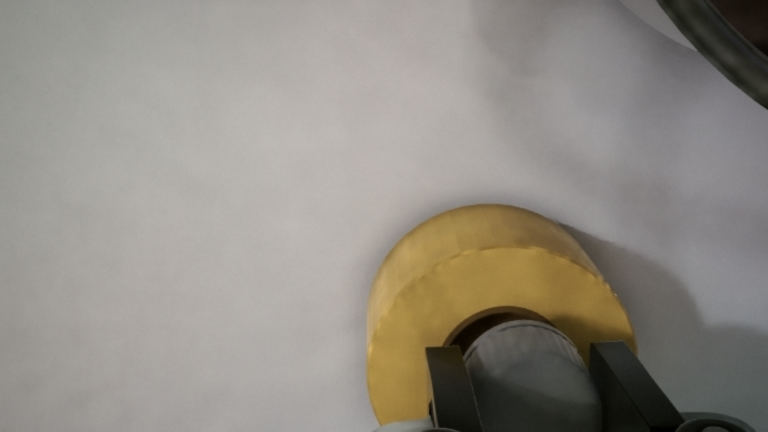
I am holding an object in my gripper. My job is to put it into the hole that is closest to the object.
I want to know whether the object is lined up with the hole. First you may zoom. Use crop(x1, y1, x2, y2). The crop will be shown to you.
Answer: crop(380, 172, 640, 432)
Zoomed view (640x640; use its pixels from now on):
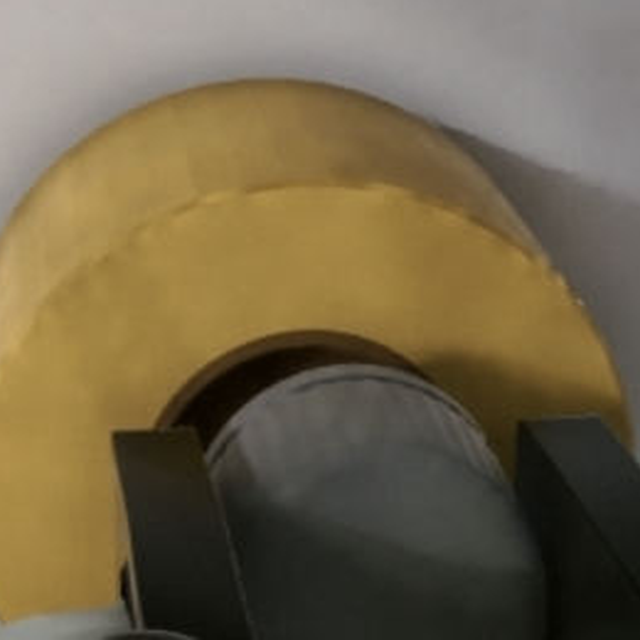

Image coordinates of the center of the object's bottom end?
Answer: (345,527)

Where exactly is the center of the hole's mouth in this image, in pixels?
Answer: (302,497)

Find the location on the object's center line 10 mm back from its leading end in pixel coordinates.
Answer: (365,581)

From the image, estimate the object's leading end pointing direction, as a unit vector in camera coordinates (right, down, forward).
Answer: [0.00, -0.24, 0.97]

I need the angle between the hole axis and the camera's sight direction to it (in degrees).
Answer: 29.6

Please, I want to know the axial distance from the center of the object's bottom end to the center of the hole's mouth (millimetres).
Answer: 15

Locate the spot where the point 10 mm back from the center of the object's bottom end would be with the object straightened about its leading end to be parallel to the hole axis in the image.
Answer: (367,589)

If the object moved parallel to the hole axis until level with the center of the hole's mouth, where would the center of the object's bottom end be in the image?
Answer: (316,445)

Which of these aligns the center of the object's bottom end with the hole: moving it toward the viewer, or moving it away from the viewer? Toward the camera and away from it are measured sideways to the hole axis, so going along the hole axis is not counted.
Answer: Away

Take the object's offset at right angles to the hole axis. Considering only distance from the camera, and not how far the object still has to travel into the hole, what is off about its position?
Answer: It is too close to the camera

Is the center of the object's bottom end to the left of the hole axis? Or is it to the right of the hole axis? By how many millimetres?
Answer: 3 mm right

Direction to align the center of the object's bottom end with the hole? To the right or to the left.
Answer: Left

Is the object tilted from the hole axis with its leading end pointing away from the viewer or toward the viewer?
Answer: Away

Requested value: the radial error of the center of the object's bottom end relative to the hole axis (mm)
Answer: 5
